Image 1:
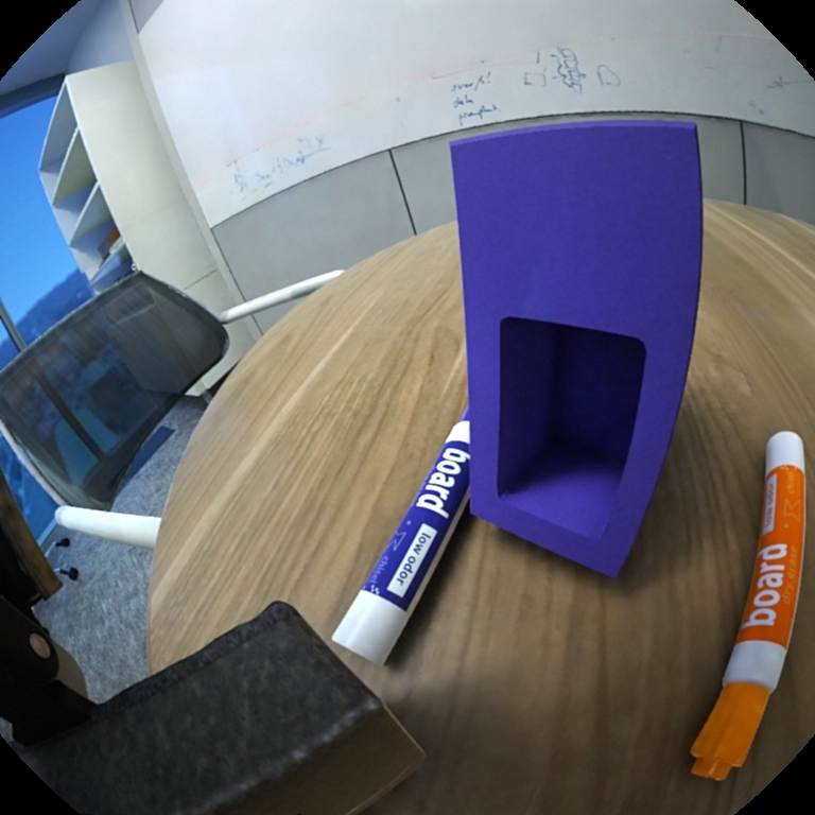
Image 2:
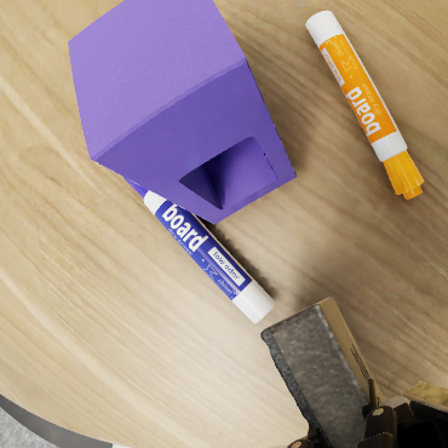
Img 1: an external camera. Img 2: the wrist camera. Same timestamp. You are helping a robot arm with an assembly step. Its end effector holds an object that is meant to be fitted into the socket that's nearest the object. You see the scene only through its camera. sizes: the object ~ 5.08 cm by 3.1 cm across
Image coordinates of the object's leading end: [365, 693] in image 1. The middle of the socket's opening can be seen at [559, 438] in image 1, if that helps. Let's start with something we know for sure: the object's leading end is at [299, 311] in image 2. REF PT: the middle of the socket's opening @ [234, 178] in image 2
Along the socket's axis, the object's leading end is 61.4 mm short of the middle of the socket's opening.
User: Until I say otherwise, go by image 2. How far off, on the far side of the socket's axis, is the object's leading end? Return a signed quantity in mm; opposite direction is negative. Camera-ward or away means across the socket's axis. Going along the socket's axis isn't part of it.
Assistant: 34.6
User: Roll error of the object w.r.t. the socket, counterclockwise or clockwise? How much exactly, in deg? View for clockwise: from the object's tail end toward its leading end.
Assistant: 5.3° counterclockwise
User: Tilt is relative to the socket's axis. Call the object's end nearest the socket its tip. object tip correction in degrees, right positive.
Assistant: -2.7
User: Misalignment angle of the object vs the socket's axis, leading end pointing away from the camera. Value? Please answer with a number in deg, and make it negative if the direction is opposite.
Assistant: -1.0
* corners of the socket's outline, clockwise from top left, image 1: [498, 314], [649, 340], [600, 542], [495, 498]
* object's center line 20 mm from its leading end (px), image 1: [293, 745]
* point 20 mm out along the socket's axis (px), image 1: [518, 488]
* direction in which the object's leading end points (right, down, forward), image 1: [0.71, -0.40, 0.58]
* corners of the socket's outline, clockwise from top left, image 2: [176, 180], [253, 134], [279, 178], [222, 211]
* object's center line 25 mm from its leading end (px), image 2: [322, 356]
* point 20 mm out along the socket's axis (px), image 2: [254, 218]
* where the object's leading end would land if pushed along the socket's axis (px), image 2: [243, 205]
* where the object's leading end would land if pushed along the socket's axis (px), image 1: [522, 530]
